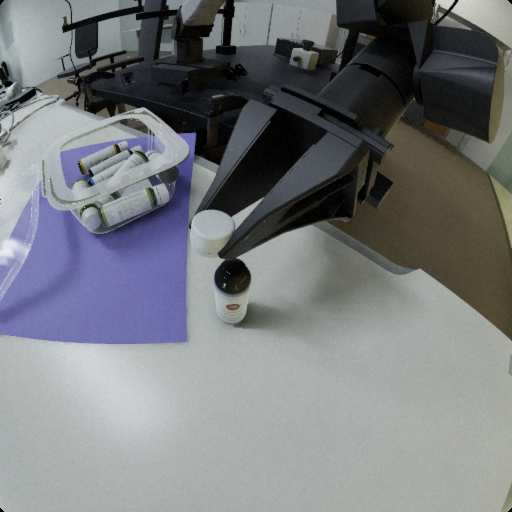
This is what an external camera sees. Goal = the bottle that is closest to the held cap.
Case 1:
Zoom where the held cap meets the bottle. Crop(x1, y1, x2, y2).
crop(150, 210, 250, 310)
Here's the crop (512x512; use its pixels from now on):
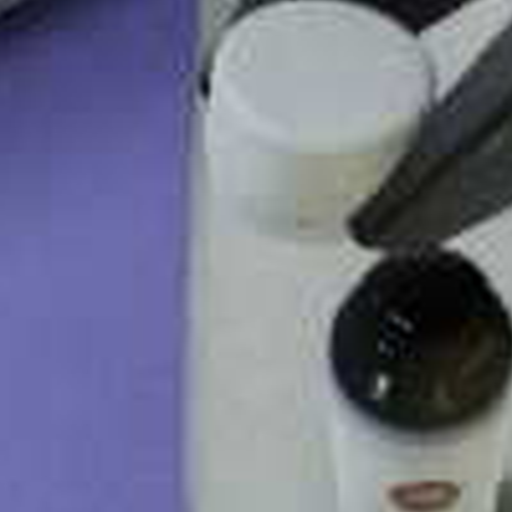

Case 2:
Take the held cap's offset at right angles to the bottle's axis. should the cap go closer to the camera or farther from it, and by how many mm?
closer to the camera, 2 mm

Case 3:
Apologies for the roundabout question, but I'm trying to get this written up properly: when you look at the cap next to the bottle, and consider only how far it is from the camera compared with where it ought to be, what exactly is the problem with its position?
It's too far from the camera

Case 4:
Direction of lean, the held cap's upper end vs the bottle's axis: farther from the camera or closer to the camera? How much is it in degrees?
7 deg farther

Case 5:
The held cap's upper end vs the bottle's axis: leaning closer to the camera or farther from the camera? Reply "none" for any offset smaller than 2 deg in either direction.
farther

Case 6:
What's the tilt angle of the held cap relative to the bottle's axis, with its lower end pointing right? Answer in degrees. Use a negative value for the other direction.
-8

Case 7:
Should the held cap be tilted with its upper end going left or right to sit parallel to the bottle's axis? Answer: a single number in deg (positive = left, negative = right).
+8

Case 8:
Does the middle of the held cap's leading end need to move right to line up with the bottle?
yes

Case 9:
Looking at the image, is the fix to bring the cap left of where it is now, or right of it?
The fix is to bring it right.

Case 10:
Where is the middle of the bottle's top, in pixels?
x=425, y=302

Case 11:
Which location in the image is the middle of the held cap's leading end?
x=311, y=166

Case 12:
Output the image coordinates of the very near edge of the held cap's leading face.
x=310, y=247

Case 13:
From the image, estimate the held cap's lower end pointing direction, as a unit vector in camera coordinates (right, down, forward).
[-0.23, 0.65, 0.72]

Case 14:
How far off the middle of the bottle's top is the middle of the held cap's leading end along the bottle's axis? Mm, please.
24 mm

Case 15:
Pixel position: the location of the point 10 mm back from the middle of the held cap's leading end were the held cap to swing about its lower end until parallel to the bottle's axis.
x=306, y=101
